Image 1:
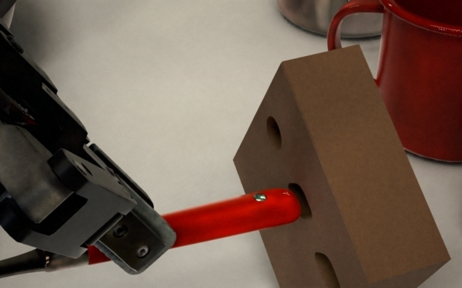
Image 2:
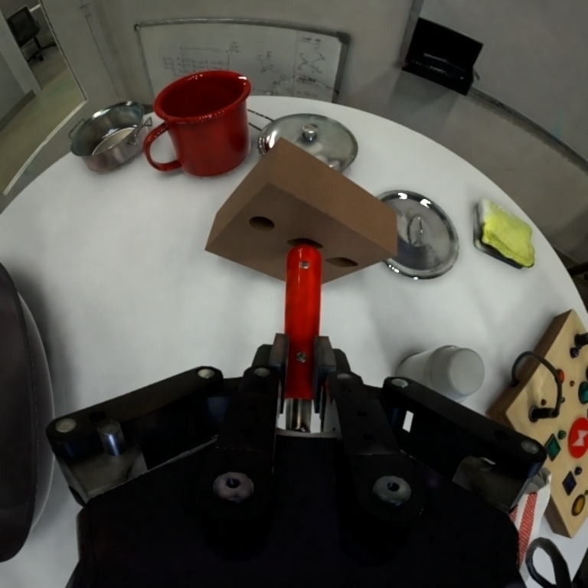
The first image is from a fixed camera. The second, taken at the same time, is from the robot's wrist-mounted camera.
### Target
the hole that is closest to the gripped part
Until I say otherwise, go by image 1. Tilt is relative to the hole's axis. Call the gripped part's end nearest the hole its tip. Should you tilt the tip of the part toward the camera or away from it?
toward
